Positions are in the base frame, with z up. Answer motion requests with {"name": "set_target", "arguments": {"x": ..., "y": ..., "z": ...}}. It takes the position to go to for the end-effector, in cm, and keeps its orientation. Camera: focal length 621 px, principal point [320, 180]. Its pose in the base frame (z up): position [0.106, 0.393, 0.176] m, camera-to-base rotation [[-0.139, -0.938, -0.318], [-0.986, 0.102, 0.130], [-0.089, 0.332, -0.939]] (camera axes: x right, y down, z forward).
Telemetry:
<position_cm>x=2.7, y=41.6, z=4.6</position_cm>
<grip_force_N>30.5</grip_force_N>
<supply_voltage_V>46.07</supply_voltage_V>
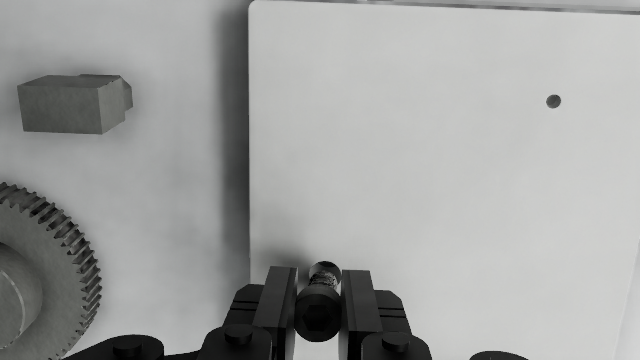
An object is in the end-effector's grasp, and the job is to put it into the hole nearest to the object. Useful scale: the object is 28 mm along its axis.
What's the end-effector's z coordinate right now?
4.6 cm
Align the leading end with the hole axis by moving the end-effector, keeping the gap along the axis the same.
{"name": "set_target", "arguments": {"x": 2.9, "y": 41.5, "z": 4.6}}
